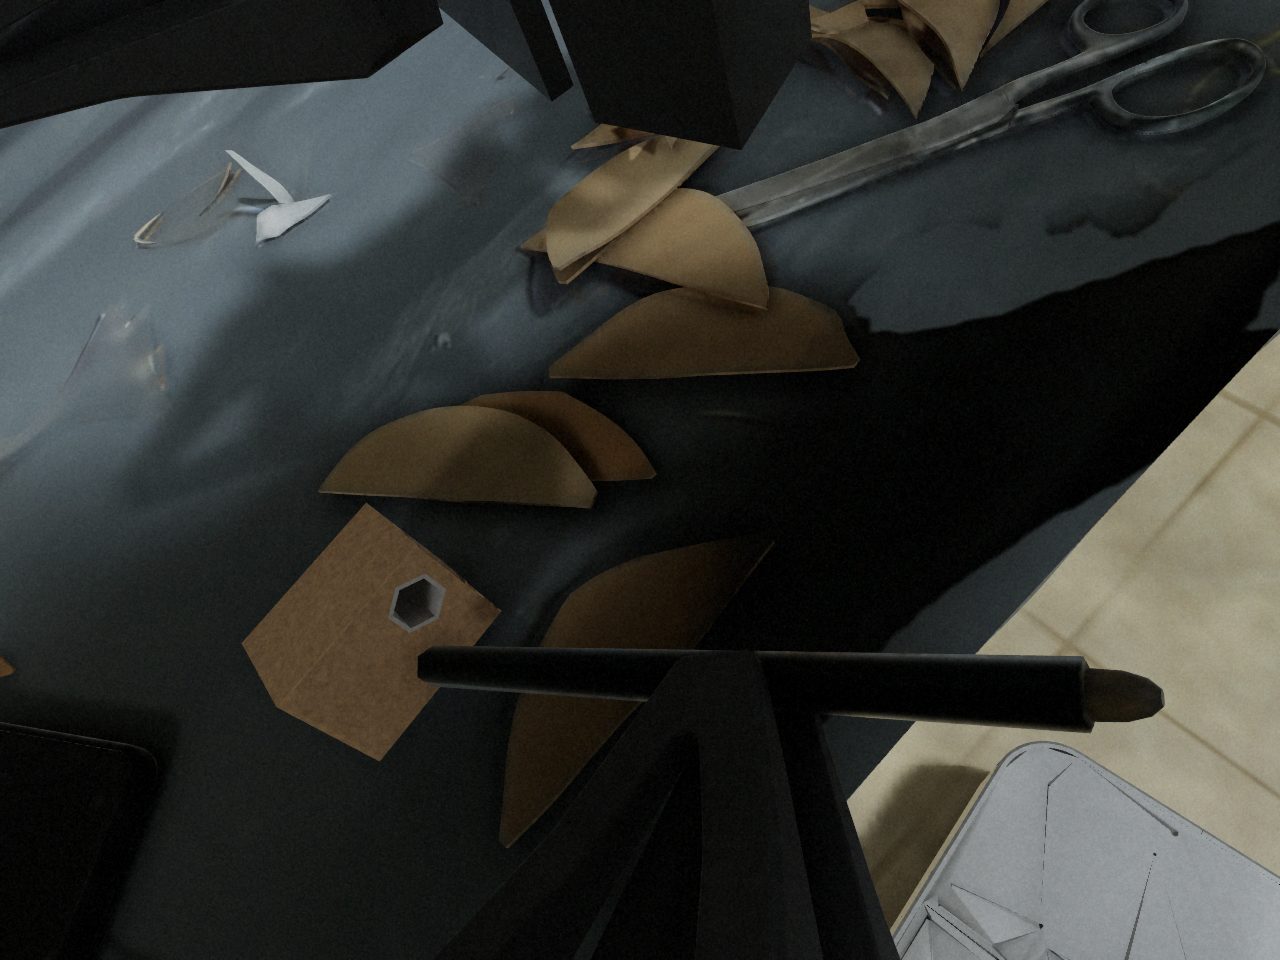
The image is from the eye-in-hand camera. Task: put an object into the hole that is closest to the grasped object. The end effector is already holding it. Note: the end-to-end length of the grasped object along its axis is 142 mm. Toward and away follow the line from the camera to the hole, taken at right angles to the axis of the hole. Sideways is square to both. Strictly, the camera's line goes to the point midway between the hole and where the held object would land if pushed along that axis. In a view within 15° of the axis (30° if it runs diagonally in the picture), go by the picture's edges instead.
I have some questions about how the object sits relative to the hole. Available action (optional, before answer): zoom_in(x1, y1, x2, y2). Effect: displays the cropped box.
zoom_in(310, 550, 590, 830)
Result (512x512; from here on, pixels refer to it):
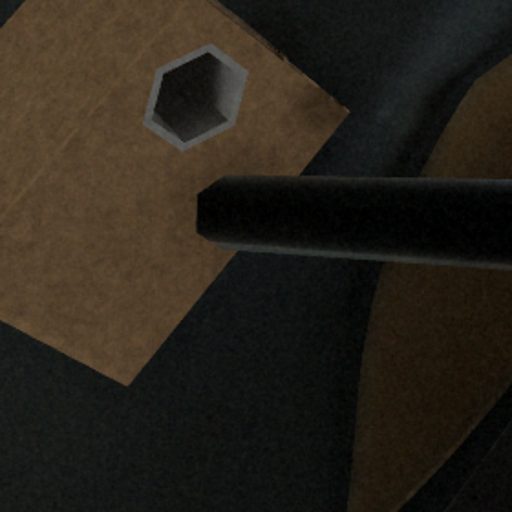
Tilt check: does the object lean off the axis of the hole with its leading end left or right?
left
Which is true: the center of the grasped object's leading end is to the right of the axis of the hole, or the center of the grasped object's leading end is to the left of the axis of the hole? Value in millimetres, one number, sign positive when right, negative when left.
-7.5
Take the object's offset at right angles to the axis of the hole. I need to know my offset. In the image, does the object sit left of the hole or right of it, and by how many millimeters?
Left of it, 7.5 mm
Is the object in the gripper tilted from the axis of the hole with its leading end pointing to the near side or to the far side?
far side
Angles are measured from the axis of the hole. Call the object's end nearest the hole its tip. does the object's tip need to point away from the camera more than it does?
no
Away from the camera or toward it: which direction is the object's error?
Away from the camera.
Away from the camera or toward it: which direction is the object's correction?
Toward the camera.
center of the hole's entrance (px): (196, 97)
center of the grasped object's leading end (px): (220, 211)
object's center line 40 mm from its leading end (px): (441, 221)
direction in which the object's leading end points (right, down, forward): [-0.75, 0.12, 0.65]
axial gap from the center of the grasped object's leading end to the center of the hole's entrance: 11.8 mm
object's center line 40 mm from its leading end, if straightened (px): (375, 379)
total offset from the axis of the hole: 10.4 mm
